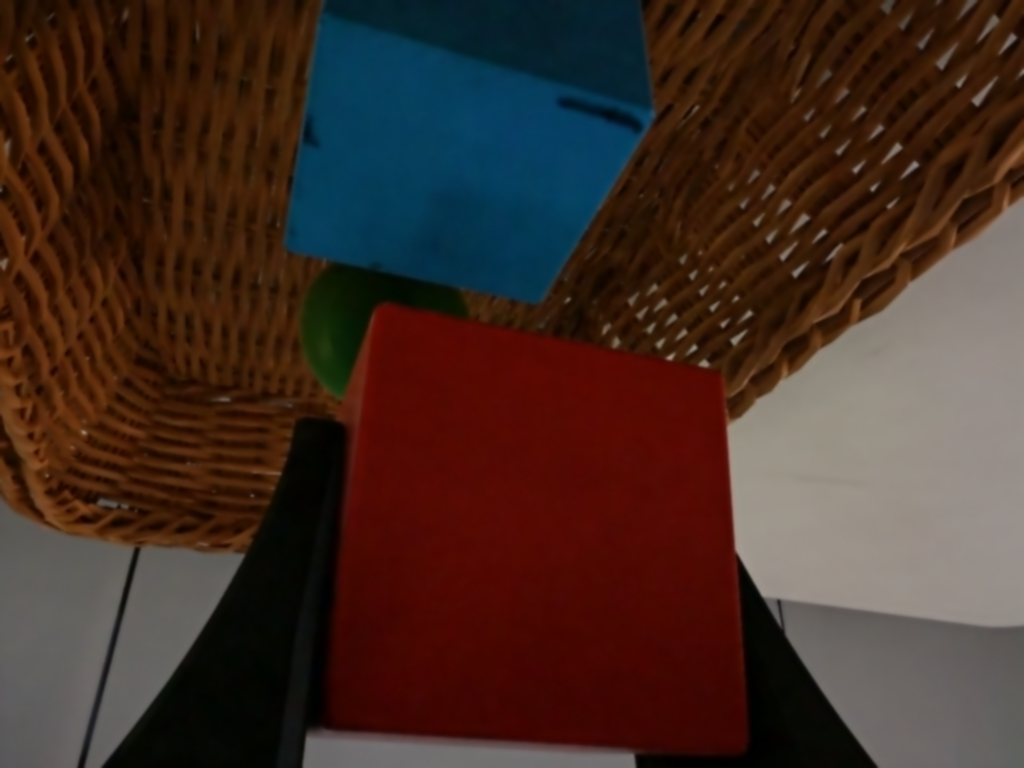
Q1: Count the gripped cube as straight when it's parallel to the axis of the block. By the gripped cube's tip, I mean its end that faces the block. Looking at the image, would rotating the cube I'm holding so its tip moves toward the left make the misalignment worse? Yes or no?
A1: No
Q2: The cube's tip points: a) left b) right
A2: b
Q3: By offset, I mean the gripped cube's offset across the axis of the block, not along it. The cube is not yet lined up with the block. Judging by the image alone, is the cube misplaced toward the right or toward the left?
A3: Toward the right
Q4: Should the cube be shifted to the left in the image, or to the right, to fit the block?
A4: It should be shifted to the left.
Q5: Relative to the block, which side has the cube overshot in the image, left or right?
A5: Right
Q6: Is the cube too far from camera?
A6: Yes
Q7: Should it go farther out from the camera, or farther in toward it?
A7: Farther in toward the camera, 12.5 mm.
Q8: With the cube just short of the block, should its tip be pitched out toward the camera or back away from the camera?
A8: Back away from the camera
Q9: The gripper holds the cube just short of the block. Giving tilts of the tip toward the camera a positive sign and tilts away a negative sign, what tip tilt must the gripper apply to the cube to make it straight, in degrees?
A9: -7°
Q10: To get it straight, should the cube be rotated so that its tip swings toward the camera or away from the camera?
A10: Away from the camera
